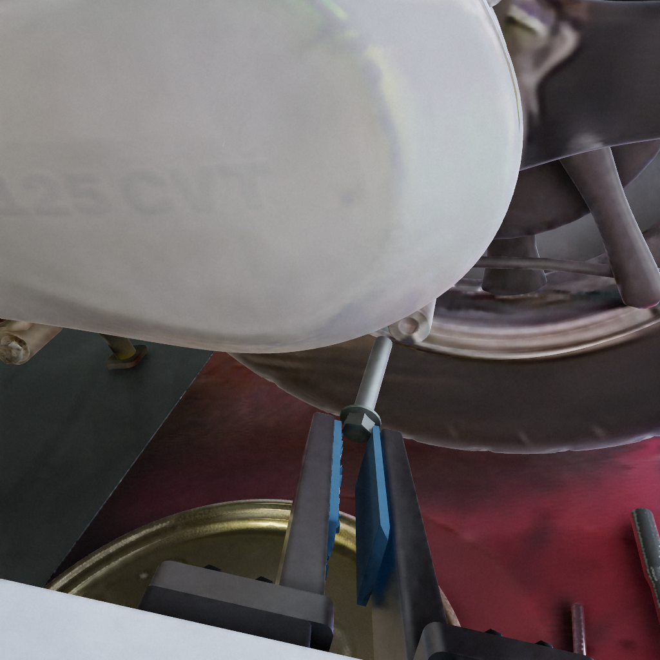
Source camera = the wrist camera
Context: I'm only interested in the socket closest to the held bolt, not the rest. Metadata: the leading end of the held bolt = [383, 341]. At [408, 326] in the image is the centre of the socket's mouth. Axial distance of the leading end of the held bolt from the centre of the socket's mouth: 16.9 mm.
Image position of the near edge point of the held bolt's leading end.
[385, 335]
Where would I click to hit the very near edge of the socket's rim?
[410, 318]
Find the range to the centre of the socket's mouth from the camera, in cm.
23.0 cm
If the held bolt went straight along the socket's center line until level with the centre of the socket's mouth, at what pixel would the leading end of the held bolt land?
[390, 317]
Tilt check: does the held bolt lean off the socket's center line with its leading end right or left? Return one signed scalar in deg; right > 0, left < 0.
2
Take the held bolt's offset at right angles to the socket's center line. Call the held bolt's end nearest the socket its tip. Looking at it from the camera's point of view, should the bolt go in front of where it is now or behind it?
behind
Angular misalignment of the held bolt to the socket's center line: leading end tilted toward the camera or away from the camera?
toward
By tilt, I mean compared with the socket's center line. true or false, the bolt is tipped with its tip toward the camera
true
